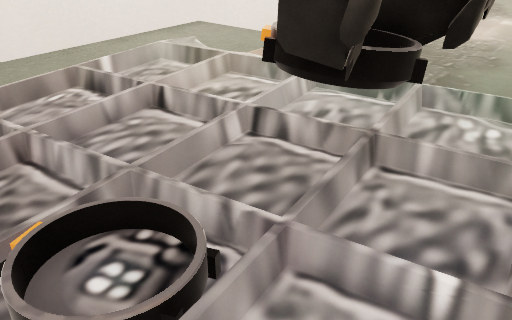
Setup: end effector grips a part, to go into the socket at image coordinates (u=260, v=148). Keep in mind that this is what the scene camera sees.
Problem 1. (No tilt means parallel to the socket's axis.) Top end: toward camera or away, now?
away
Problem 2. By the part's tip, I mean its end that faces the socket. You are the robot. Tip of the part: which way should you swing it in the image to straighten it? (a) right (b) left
a
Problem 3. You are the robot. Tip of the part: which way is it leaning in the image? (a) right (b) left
b
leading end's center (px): [338, 70]
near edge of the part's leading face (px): [344, 88]
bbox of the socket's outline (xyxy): [136, 105, 367, 217]
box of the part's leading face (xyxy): [271, 55, 407, 90]
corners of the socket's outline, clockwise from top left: [136, 166], [246, 105], [367, 132], [282, 217]
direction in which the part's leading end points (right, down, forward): [-0.11, 0.90, 0.41]
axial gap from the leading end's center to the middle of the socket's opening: 28.4 mm
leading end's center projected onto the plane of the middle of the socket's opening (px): [332, 149]
